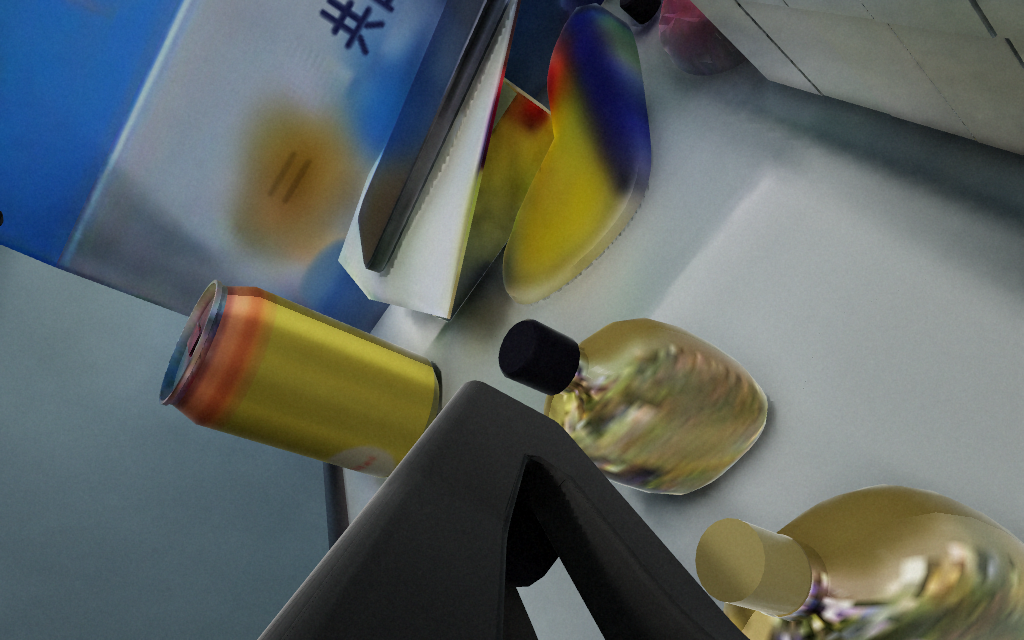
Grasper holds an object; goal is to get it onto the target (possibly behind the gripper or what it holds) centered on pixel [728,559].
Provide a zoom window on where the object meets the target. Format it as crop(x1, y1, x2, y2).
crop(450, 220, 870, 640)
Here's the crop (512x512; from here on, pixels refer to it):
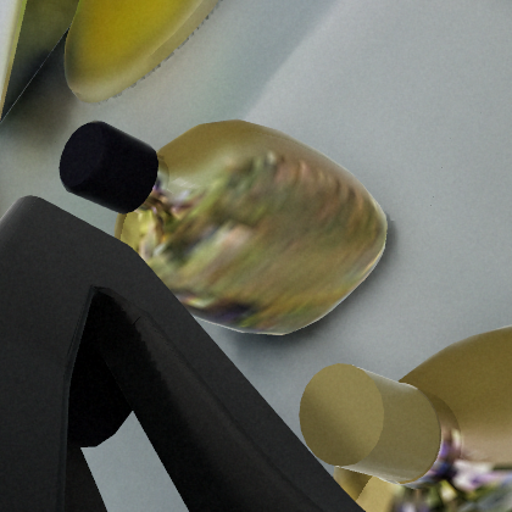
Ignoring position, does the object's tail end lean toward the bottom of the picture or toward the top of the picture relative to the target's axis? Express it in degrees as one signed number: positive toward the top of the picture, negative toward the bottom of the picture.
6
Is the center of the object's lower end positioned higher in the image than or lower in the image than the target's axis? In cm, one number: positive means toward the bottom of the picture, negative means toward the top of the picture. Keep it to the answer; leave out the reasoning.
0.31
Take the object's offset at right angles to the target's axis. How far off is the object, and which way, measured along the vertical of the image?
3.1 mm toward the bottom
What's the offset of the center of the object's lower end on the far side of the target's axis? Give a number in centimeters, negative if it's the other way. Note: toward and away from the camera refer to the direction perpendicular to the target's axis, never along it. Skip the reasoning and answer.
0.56
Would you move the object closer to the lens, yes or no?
Yes
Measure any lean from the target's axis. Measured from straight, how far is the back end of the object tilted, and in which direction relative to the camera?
8°, away from the camera
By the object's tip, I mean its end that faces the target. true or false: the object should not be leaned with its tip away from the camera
false
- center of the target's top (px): [339, 413]
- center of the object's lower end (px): [108, 373]
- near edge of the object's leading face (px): [148, 386]
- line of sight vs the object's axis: 59°
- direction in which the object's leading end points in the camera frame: [0.81, 0.46, 0.37]
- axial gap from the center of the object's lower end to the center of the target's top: 3.02 cm
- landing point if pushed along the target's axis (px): [295, 428]
